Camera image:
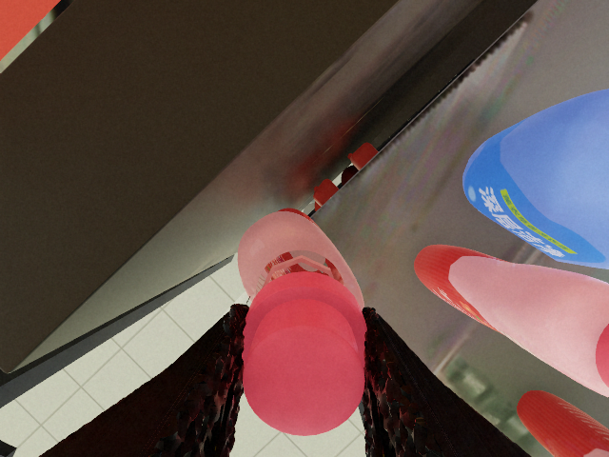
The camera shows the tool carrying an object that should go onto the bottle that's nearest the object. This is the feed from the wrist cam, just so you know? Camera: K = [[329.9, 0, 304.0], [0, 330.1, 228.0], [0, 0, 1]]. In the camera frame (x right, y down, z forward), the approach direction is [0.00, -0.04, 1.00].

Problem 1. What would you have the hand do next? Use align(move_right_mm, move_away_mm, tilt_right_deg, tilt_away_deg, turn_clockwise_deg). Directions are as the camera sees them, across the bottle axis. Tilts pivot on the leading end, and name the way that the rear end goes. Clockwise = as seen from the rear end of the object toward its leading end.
align(-1.8, -4.2, 0, -7, 0)
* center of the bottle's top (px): [299, 300]
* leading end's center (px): [304, 329]
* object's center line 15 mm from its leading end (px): [304, 355]
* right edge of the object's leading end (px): [364, 330]
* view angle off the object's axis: 25.9°
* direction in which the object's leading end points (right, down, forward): [0.01, -0.15, 0.99]
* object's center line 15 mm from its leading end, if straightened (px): [304, 349]
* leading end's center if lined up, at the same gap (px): [299, 315]
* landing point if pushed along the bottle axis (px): [304, 311]
